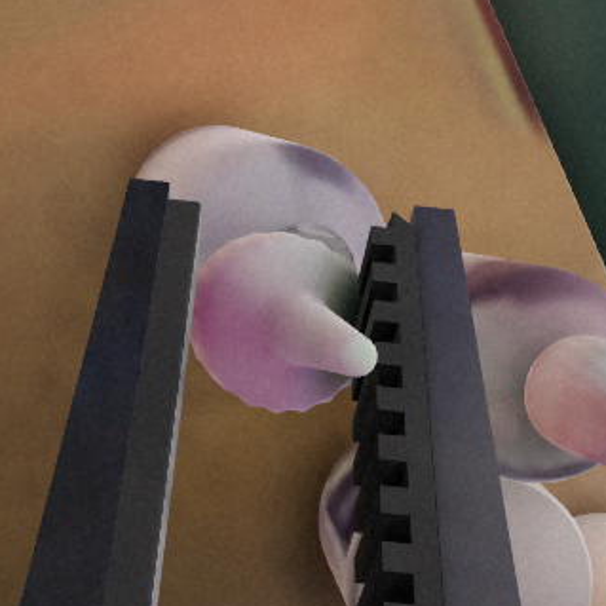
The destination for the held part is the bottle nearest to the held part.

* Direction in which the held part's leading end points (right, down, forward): [-0.13, 0.07, 0.99]

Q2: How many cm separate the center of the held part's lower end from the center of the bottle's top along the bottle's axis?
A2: Unclear when looking along the axis: about 2.3 to 3.7 cm. A look from the side would help.
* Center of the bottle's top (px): (310, 279)
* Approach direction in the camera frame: [-0.10, -0.06, 0.99]

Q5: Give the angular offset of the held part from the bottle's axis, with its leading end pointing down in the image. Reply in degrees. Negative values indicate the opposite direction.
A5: 8
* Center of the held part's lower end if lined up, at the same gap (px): (362, 329)

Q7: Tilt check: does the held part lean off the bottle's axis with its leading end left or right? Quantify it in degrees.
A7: Left, 1 degree
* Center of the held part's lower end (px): (265, 313)

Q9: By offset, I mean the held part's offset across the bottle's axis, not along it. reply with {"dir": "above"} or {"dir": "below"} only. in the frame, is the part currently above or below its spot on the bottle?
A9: {"dir": "above"}

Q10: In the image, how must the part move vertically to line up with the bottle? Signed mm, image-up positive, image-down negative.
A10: -2 mm
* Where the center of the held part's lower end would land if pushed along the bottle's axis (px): (234, 267)
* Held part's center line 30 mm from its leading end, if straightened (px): (324, 402)
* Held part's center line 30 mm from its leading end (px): (334, 346)
